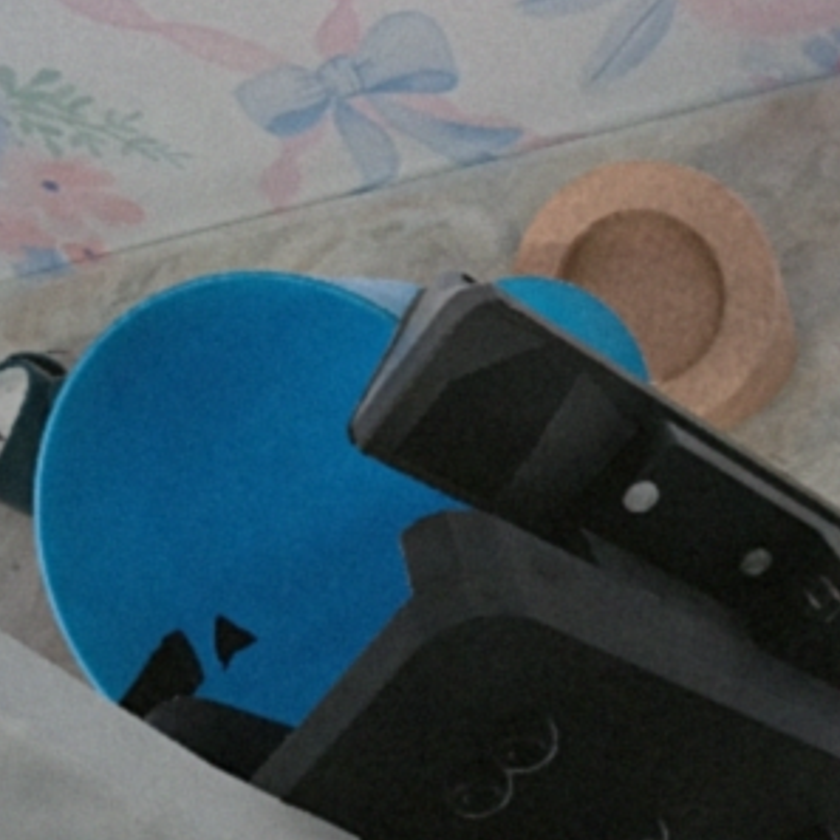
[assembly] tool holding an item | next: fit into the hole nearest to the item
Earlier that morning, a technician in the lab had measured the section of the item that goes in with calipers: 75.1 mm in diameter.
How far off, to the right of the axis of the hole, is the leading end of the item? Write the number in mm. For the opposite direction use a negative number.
+5

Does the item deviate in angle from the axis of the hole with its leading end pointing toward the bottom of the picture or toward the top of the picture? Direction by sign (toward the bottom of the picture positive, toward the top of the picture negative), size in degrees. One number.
+3

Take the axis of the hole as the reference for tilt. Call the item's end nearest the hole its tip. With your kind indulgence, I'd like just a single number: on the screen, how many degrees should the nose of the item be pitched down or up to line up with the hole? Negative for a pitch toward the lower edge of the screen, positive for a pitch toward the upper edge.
+3°

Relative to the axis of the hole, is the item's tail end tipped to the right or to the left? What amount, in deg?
right, 5°

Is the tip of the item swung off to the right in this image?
No.

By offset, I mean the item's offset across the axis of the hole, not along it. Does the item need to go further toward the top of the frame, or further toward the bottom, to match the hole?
Further toward the top

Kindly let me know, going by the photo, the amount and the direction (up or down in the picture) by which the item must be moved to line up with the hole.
Up, 17 mm

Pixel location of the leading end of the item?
(529,400)

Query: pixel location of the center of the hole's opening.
(636,298)

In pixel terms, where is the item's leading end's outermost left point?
(413,394)

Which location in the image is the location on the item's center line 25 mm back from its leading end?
(507,411)

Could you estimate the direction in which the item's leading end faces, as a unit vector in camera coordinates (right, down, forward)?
[0.27, -0.14, 0.95]

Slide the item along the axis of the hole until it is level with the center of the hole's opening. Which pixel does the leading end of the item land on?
(647,337)
